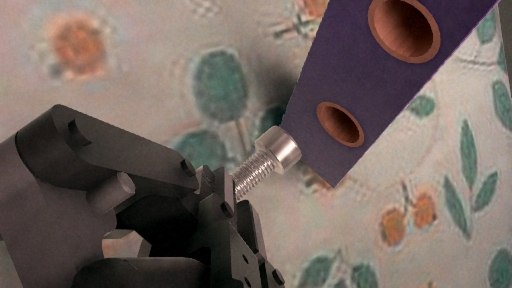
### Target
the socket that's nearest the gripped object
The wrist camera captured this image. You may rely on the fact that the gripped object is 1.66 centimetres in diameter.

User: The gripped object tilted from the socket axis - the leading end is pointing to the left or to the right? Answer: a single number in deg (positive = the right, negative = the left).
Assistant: 4
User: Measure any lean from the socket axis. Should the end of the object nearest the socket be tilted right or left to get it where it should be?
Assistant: left
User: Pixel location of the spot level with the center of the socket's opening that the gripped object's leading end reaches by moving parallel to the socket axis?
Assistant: (332, 96)
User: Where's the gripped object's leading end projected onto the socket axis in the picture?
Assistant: (297, 169)
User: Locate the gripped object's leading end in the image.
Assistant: (287, 141)
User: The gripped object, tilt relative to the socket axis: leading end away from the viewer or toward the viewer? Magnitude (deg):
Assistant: 6 deg toward
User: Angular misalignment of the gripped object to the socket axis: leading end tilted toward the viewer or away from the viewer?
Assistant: toward
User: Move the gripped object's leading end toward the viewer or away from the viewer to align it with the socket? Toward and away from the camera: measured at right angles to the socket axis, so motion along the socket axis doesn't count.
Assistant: away
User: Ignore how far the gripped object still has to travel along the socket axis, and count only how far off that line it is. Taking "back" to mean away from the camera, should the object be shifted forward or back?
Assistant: back
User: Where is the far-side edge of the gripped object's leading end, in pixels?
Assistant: (283, 146)
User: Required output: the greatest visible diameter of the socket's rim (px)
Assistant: 48
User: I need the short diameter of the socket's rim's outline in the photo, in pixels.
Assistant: 24
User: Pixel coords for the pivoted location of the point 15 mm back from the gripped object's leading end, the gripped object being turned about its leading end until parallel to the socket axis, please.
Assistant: (262, 167)
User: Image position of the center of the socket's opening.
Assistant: (339, 124)
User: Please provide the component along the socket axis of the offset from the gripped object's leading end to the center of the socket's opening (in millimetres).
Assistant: 28.8
